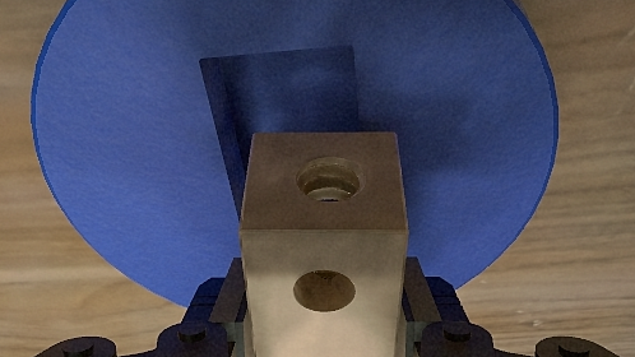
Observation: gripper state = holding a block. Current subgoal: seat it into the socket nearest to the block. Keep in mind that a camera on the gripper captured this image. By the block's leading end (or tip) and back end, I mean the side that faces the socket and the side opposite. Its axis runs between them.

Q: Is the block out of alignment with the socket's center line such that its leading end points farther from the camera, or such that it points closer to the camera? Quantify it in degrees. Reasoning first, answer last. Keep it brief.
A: Leading end at (325, 237)
30 mm back along its center line: (324, 340)
If it were straight, that would be at (324, 340)
The difference has a component of 0.1 px closer to the camera
At about 3.04 px/mm, that's 0.1 / 3.04 = 0.0 mm
Its back end leans asin(0.0 / 30) = 0° that way
Final answer: 0°
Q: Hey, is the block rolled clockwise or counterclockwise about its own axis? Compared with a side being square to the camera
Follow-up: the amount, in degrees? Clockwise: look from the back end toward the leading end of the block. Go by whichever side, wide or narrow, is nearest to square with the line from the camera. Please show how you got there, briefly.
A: Across its leading end, its midline runs from (262, 237) to (388, 237)
Square to the camera, that would run from (262, 236) to (388, 238)
So it's rolled about 1° counterclockwise
Final answer: 1° counterclockwise
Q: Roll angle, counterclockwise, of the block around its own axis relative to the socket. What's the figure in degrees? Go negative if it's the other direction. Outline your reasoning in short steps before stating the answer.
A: Across its leading end, its midline runs from (262, 237) to (388, 237)
Matched to the socket, that would run from (263, 241) to (388, 233)
So it's rolled about 5° clockwise
Final answer: -5
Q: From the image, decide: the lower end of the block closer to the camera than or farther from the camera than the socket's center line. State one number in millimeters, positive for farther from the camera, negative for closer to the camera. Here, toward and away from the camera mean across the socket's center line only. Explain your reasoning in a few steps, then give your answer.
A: Leading end at (325, 237), socket at (294, 172)
Gap along the axis ≈ 11.7 mm
Pushed straight in, it lands at (325, 204)
Its miss has a component of 31.1 px farther from the camera
Scale that way ≈ 3.16 px/mm
Offset = 31.1 / 3.16 = 9.8 mm
Final answer: 9.8
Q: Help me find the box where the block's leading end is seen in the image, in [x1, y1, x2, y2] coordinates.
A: [252, 130, 396, 319]
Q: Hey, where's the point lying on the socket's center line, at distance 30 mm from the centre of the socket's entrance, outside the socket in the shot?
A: (289, 263)
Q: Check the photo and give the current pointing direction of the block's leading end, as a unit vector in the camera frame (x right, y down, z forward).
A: [0.02, -0.68, 0.74]
